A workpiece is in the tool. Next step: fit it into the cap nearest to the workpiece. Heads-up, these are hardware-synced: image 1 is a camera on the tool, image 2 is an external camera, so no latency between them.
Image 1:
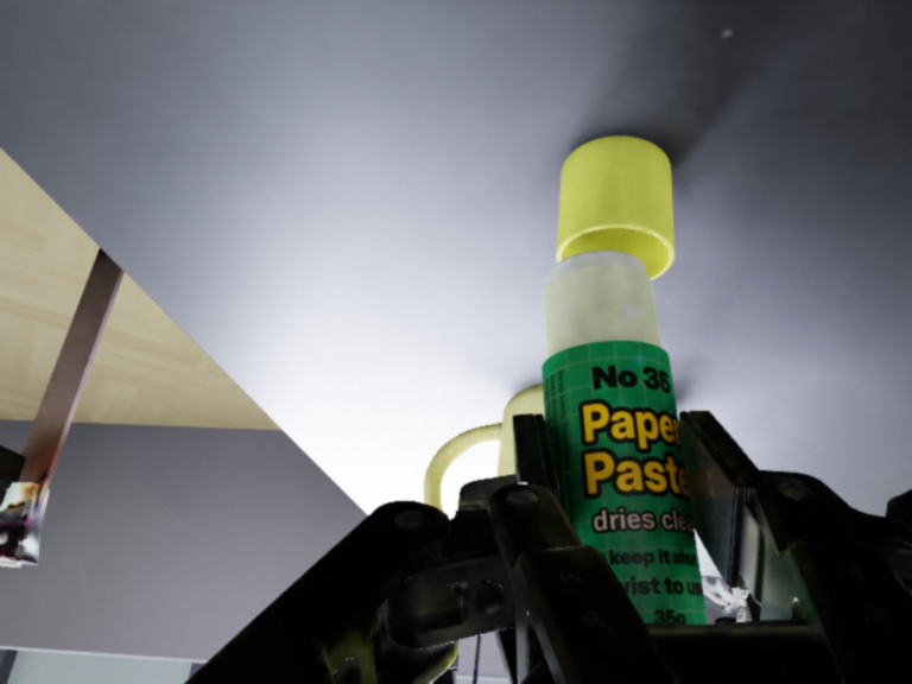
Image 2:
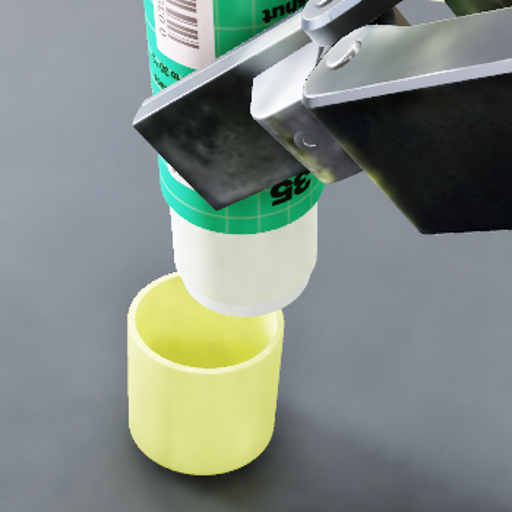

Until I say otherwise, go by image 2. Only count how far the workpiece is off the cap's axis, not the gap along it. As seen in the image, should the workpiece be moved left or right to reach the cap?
Left

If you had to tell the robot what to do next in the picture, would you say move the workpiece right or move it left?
I'd say move it left.

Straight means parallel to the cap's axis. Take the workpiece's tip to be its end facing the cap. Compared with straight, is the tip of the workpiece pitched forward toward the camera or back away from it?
The tip is pitched back away from the camera.

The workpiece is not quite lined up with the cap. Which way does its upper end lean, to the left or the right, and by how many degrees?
To the left, 4°

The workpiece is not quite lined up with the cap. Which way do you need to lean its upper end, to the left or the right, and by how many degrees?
To the right, 4°

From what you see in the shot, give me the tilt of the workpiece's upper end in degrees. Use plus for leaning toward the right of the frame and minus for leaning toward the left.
-4°

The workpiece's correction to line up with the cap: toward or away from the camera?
Toward

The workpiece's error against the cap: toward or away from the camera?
Away

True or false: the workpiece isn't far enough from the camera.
False
